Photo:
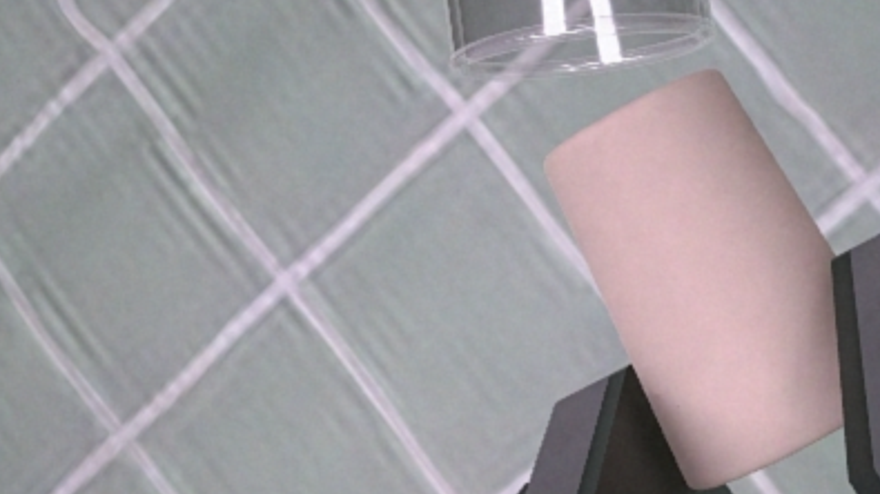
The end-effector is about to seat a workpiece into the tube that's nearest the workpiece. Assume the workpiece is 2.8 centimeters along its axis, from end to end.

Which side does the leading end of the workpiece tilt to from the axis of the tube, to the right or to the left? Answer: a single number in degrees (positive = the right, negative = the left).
-20

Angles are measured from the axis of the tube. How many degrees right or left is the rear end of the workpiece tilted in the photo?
20° right.

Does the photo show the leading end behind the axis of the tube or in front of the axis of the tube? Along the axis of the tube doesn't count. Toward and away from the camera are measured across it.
Behind

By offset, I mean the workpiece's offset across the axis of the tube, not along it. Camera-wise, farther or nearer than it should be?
Farther

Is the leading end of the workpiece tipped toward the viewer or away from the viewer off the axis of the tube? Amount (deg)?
1° away
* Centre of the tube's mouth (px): x=584, y=57
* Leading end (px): x=628, y=114
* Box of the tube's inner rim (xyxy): [469, 34, 699, 78]
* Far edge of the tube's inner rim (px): x=588, y=72
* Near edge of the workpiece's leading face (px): x=627, y=101
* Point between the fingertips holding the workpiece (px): x=798, y=449
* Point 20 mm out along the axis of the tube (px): x=621, y=325
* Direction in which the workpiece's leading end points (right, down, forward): [-0.47, -0.88, -0.01]
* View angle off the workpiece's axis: 84°
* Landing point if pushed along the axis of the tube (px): x=621, y=60
